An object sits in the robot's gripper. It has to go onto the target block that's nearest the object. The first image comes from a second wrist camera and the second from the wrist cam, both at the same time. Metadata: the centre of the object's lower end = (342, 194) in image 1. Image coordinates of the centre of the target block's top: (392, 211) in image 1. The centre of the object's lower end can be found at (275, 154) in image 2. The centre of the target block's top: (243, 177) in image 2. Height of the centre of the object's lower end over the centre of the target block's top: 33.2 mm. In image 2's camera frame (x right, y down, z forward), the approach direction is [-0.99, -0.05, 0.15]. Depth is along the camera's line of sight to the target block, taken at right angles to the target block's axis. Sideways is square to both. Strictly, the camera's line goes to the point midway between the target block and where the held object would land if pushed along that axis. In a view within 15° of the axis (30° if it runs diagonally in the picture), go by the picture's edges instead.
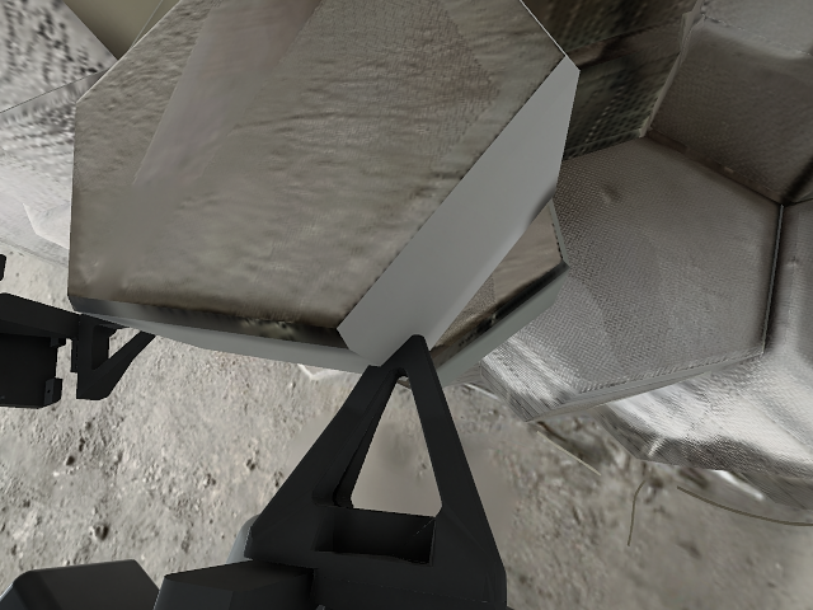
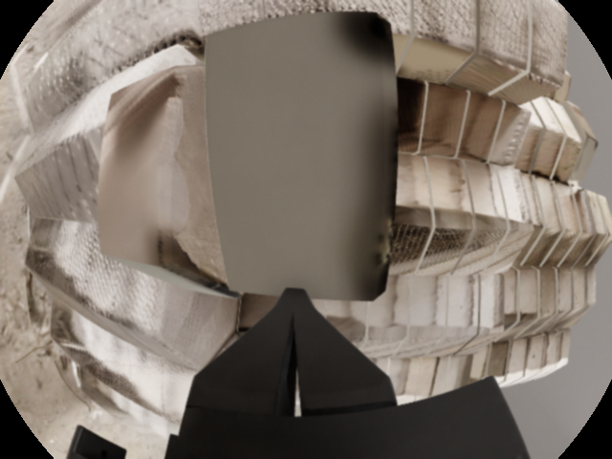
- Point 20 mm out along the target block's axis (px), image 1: (384, 193)
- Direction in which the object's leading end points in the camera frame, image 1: [0.24, 0.33, 0.91]
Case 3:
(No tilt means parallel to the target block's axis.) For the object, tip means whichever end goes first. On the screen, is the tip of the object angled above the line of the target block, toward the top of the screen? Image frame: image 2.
No
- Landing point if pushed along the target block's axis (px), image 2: (237, 156)
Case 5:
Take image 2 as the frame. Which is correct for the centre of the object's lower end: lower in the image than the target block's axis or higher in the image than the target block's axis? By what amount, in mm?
Higher, 18 mm
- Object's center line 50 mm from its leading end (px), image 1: (297, 128)
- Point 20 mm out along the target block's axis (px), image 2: (264, 176)
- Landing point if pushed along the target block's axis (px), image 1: (361, 225)
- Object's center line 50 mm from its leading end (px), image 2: (339, 152)
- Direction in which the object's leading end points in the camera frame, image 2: [-0.99, -0.02, 0.16]
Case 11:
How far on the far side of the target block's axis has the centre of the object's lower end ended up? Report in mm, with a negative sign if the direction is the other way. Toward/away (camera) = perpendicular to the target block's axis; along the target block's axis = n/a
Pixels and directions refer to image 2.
-13
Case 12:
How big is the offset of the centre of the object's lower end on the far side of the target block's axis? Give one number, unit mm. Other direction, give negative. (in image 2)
-13
